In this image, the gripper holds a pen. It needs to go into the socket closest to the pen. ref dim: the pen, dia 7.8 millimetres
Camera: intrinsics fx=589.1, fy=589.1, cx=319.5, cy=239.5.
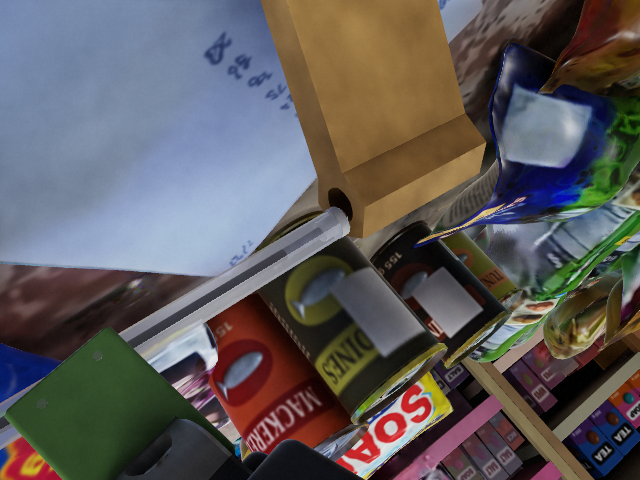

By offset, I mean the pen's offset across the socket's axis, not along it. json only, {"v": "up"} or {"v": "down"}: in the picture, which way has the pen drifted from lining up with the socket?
{"v": "down"}
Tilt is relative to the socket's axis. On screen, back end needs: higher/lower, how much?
Higher, 3°
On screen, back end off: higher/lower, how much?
Lower, 3°
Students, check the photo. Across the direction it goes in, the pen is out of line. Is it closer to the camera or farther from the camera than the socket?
Farther
